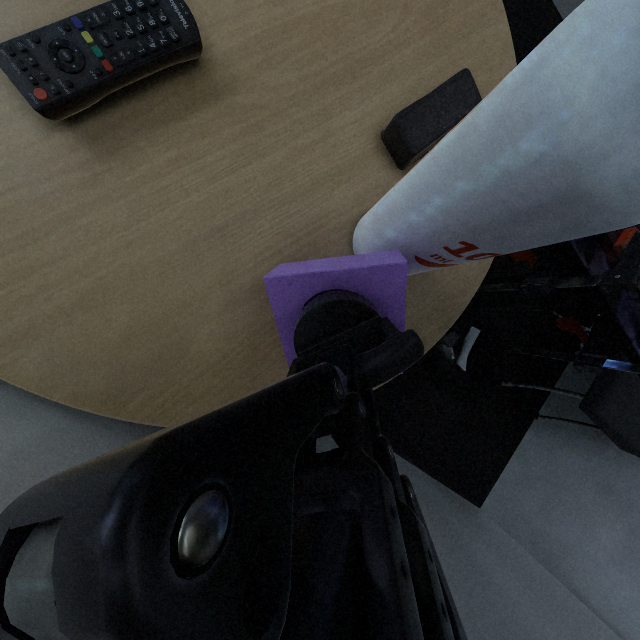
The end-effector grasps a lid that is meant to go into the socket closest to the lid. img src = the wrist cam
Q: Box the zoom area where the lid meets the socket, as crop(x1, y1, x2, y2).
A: crop(250, 240, 420, 410)
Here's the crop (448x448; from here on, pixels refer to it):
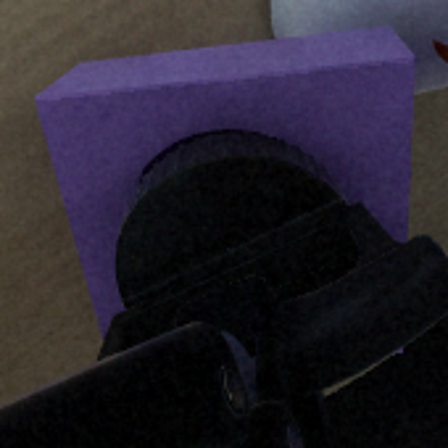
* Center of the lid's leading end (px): [235, 238]
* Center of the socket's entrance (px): [232, 234]
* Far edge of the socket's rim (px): [218, 318]
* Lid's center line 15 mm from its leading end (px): [237, 264]
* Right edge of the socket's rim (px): [343, 253]
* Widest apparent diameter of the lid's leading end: 225 px
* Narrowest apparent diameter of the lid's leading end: 198 px
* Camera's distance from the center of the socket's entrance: 17.5 cm
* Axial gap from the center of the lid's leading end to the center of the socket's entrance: 0.6 cm
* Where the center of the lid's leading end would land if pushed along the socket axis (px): [237, 229]
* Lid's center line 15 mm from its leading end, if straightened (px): [231, 266]
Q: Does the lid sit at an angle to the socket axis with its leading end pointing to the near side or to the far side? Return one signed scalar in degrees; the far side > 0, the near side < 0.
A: 4
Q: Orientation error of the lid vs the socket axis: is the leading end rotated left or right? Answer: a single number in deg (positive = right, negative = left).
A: -6
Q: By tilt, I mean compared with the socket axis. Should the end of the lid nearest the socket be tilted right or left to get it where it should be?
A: right
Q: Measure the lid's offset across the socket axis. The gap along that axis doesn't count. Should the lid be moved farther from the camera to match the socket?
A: Yes
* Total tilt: 8°
